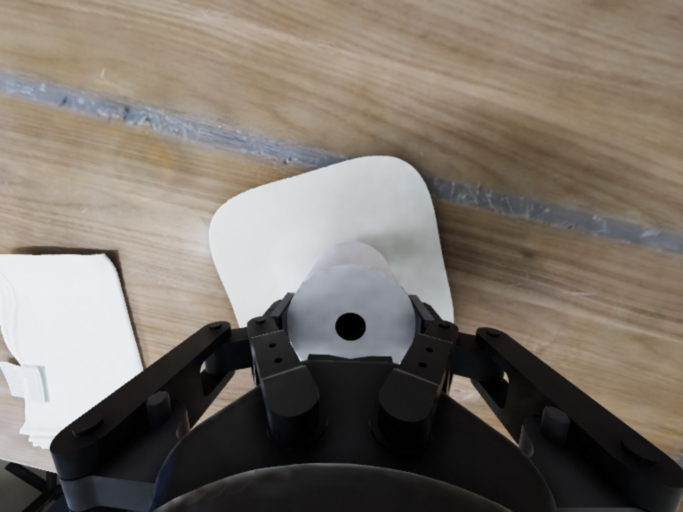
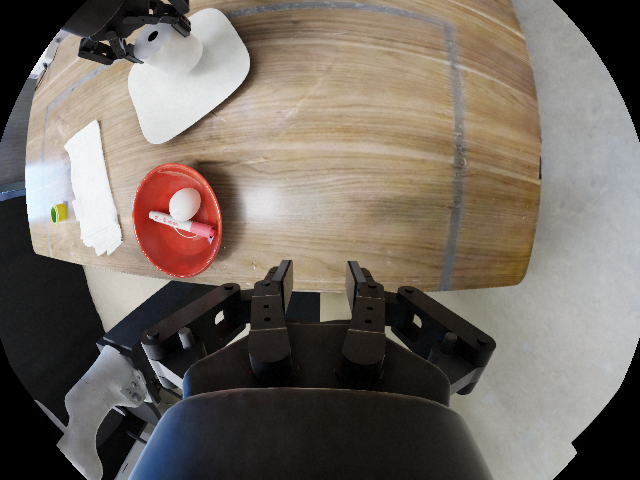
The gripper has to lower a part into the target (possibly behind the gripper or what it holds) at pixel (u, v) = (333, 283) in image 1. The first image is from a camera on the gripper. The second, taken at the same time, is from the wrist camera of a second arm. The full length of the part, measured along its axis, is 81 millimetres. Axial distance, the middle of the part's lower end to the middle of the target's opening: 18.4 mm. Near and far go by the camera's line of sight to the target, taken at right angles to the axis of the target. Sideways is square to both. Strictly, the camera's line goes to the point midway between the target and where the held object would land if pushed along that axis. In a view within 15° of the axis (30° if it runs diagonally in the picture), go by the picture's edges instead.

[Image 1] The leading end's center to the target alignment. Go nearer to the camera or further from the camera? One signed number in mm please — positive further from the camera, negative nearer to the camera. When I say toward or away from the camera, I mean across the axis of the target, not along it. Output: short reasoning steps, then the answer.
Image 1: leading end at x=351, y=280, target at x=333, y=283
Image 2: leading end at x=183, y=57, target at x=180, y=70
Let g be the gap along the axis, d the offset away from image 1's camera, and s the offset to the right in image 1
s ≈ 16.0 mm
In image 1 it looks -6.5 mm out along the axis: 0.31 g + 0.95 d - 0.11 s = -6.5
In image 2 it looks 10.8 mm out along the axis: 0.7 g - 0.53 d - 0.49 s = 10.8
Solving: g = 18.3 mm, d = -11.0 mm
So: 11.0
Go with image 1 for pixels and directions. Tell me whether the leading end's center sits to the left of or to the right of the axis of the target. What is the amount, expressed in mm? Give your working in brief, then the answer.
Leading end at x=351, y=280, target at x=333, y=283
Gap along the axis ≈ 18.4 mm
Pushed straight in, it lands at x=351, y=274
Its miss has a component of 16.4 px to the right
Scale that way ≈ 1.03 px/mm
Offset = 16.4 / 1.03 = 15.9 mm
So: Right, 15.9 mm
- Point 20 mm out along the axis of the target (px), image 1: x=331, y=290
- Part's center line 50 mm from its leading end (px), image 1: x=350, y=303
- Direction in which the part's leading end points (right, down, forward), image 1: [0.05, -0.21, 0.98]
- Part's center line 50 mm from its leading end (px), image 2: x=165, y=44
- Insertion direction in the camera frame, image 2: [0.01, -0.26, 0.97]
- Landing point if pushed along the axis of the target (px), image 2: x=189, y=61
